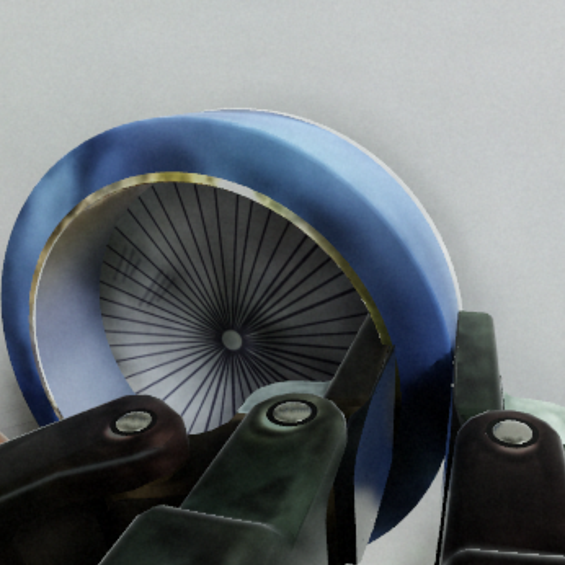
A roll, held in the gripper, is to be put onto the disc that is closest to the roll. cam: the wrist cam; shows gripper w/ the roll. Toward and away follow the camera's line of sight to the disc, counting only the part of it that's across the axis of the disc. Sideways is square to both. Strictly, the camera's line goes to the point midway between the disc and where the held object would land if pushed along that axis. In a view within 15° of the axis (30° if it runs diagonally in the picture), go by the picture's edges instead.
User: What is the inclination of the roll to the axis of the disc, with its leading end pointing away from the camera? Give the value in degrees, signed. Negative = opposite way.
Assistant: -2
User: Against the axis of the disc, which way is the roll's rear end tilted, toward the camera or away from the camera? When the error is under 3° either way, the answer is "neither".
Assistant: neither
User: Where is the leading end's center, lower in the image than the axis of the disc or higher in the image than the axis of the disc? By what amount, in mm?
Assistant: 0.4 mm higher
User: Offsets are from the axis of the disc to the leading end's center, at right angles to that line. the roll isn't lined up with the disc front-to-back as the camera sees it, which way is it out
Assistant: forward, toward the camera
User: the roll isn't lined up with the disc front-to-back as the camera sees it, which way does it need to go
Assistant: back, away from the camera
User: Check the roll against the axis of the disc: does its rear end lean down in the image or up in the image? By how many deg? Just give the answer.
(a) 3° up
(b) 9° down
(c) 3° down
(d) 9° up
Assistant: c
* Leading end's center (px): (237, 332)
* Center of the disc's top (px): (230, 341)
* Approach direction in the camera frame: [0.29, -0.42, 0.86]
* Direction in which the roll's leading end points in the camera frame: [0.29, -0.48, 0.83]
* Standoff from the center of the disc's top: 3.3 mm
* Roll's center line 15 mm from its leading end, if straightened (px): (207, 359)
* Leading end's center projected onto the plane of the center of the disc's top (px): (243, 327)
